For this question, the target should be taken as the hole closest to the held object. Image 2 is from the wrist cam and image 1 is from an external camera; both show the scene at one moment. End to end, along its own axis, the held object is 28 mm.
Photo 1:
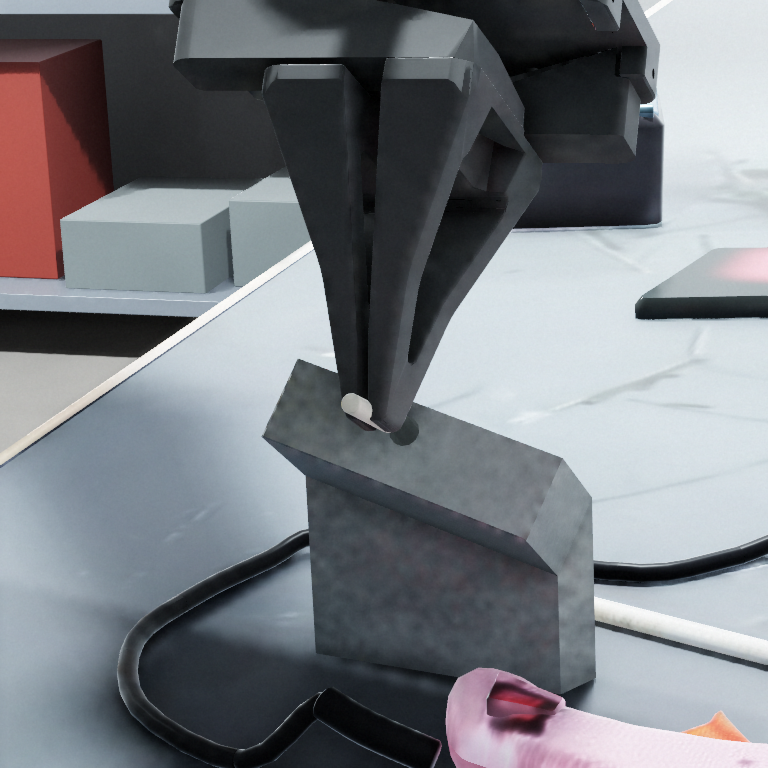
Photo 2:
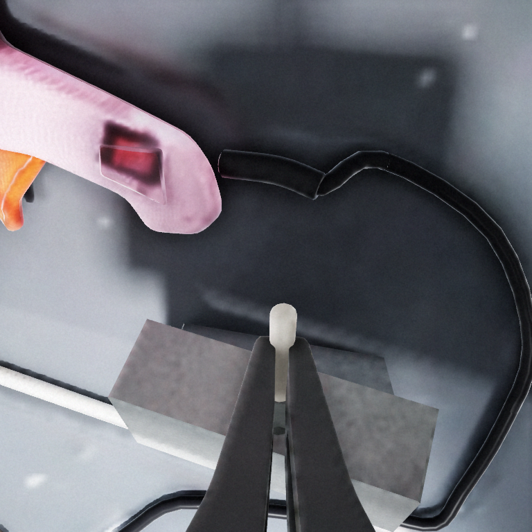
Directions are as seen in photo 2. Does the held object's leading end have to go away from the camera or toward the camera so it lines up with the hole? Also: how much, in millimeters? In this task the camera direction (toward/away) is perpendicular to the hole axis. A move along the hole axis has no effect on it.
toward, 1.6 mm
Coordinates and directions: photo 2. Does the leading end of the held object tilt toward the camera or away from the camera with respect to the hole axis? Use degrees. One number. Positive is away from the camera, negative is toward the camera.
-8
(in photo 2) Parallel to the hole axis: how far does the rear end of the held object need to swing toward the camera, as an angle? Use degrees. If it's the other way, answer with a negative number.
8
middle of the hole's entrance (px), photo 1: (404, 431)
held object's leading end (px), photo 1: (389, 423)
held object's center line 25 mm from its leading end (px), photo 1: (354, 405)
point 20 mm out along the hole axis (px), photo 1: (380, 405)
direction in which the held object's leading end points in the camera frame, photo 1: [0.30, 0.17, 0.94]
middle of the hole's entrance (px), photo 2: (278, 418)
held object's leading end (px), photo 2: (279, 392)
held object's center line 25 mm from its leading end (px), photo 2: (283, 322)
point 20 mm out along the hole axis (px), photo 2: (278, 384)
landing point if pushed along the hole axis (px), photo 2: (279, 411)
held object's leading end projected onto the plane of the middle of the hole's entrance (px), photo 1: (402, 437)
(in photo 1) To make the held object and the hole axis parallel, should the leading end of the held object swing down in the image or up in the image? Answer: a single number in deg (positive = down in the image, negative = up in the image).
7
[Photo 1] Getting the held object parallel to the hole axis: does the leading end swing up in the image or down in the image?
down
